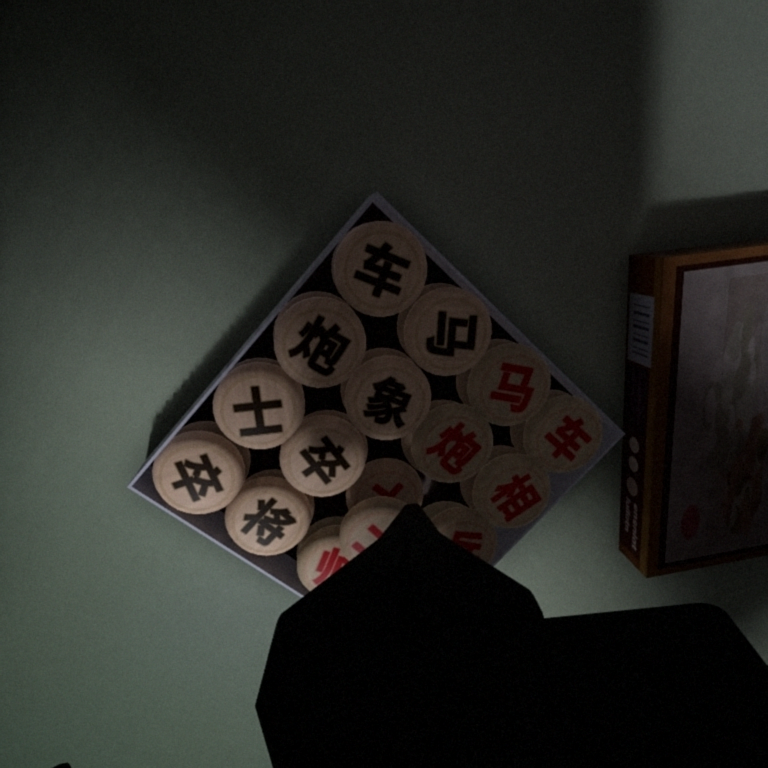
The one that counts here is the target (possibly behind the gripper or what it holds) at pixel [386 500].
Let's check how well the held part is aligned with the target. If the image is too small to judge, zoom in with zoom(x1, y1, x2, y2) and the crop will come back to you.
zoom(300, 410, 460, 570)
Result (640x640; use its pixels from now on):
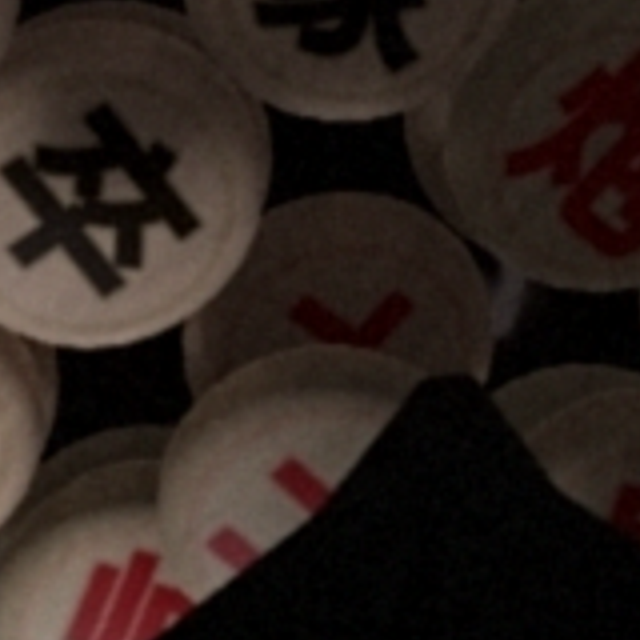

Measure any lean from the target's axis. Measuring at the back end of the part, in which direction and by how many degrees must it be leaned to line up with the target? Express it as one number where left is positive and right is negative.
-5°

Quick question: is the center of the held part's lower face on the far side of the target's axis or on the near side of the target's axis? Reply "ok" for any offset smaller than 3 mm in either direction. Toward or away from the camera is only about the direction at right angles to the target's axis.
Far side
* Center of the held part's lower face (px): (324, 474)
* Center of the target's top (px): (346, 363)
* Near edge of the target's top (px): (311, 233)
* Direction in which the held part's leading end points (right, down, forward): [-0.05, -0.30, 0.95]
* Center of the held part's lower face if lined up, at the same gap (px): (360, 413)
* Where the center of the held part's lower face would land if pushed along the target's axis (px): (311, 421)
